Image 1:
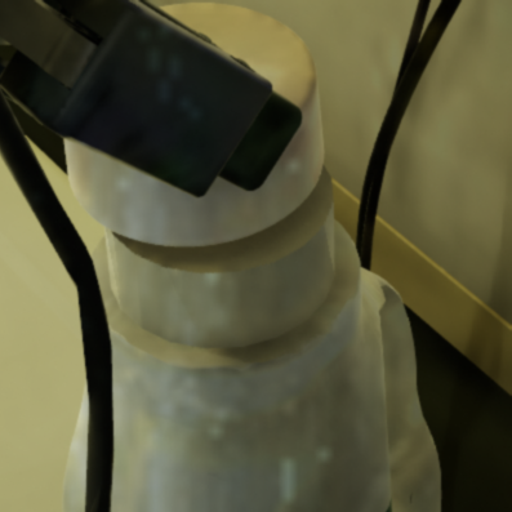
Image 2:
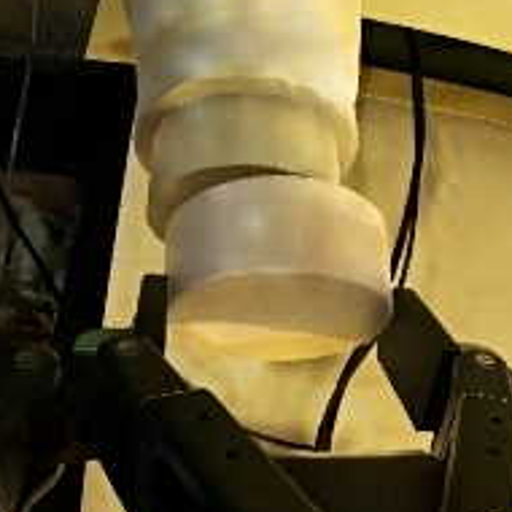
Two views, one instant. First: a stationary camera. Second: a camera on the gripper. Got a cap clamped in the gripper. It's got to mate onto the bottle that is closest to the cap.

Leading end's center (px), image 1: [195, 164]
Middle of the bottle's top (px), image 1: [216, 194]
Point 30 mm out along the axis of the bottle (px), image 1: [210, 95]
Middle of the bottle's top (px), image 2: [244, 222]
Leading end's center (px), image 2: [276, 236]
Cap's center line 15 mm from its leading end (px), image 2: [277, 284]
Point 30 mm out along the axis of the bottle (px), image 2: [242, 322]
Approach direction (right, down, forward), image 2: [0.05, -0.88, 0.47]
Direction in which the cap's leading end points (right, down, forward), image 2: [0.03, -0.87, 0.49]
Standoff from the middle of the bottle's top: 3.3 mm
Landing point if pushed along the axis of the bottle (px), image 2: [276, 226]
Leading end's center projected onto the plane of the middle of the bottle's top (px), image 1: [196, 174]
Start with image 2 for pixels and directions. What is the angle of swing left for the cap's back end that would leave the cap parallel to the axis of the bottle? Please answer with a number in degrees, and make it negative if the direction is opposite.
+1
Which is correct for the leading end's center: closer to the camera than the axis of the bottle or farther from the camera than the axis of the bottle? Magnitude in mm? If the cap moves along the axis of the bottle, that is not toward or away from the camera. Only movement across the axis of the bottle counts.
2.3 mm farther
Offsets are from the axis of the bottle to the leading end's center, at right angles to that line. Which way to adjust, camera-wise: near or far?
Near.
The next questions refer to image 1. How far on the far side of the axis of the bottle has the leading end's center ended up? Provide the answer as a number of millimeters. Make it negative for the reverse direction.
+7.9
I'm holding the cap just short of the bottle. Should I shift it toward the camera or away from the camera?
I should shift it toward the camera.
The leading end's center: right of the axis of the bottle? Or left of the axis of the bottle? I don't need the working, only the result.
Left
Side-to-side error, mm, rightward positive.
-4.5 mm
